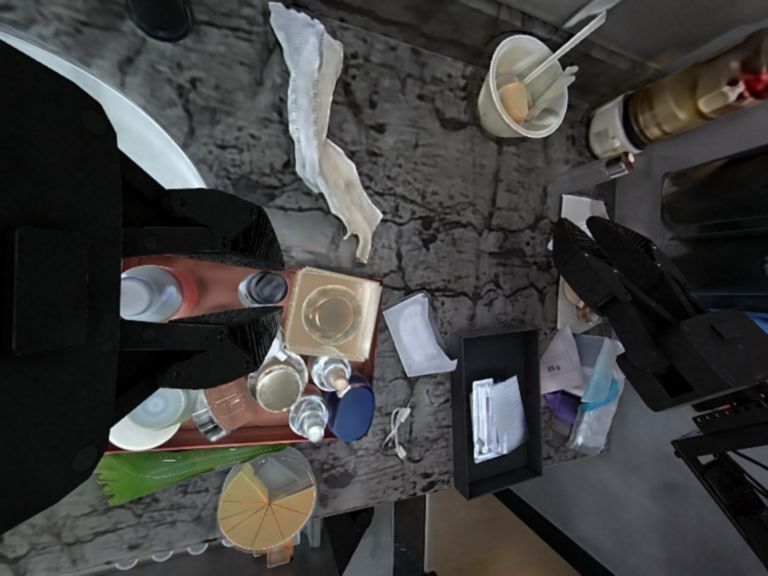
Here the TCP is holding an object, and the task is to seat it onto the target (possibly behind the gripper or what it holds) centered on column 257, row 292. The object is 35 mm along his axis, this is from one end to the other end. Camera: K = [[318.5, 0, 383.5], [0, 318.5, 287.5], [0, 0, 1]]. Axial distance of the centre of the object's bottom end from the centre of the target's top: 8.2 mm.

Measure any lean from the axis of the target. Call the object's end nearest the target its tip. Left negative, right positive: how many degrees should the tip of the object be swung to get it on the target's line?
9.3°

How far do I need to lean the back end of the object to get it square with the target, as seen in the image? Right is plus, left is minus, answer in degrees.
-9.3°

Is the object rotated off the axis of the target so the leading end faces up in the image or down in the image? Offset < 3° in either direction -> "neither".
neither

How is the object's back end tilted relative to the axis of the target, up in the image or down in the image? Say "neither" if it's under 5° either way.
neither

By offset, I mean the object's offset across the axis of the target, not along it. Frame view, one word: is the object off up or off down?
up

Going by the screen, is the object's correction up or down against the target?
The correction is down on the screen.

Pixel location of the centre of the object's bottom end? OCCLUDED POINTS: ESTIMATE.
[261, 287]

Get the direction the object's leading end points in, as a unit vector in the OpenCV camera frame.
[-0.50, -0.02, 0.87]

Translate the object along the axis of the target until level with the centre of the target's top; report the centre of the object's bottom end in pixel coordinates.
[262, 287]

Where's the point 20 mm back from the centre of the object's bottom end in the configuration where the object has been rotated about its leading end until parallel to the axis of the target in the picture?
[261, 287]
